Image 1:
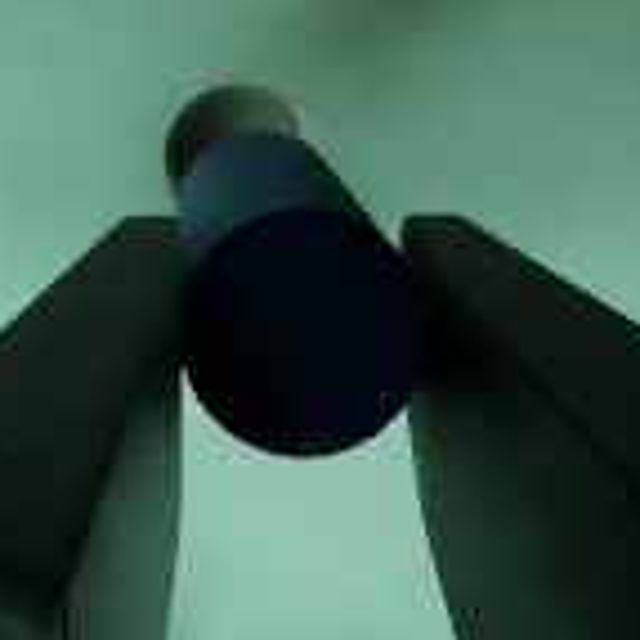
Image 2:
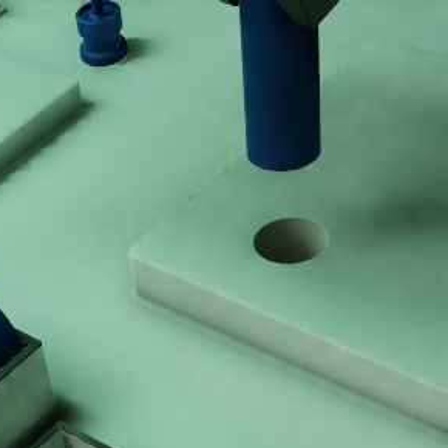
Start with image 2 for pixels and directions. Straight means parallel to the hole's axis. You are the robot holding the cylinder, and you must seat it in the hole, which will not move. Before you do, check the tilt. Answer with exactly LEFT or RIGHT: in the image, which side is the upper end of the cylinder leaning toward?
RIGHT

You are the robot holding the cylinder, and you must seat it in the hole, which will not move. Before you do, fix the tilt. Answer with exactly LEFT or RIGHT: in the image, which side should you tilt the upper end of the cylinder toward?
LEFT

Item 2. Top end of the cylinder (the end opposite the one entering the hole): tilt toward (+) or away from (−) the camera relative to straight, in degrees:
-5°

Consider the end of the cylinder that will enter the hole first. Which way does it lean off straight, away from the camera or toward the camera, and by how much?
Toward the camera, 5°
